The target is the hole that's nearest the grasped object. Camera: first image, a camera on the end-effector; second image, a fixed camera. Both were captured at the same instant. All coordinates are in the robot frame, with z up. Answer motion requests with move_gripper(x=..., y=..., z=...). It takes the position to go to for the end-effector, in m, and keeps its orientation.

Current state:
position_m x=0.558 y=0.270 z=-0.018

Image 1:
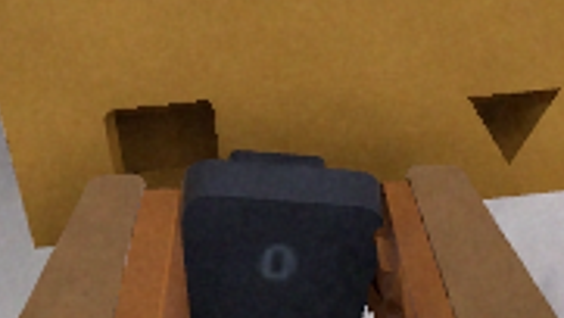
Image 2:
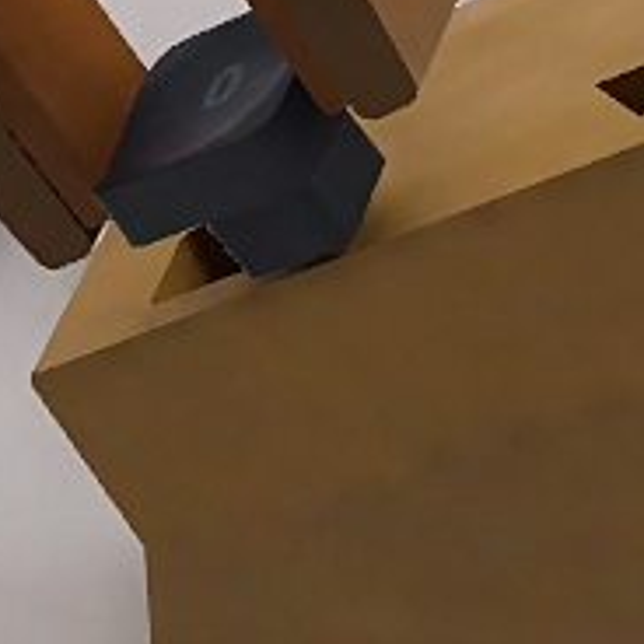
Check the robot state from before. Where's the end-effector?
x=0.558 y=0.270 z=-0.018
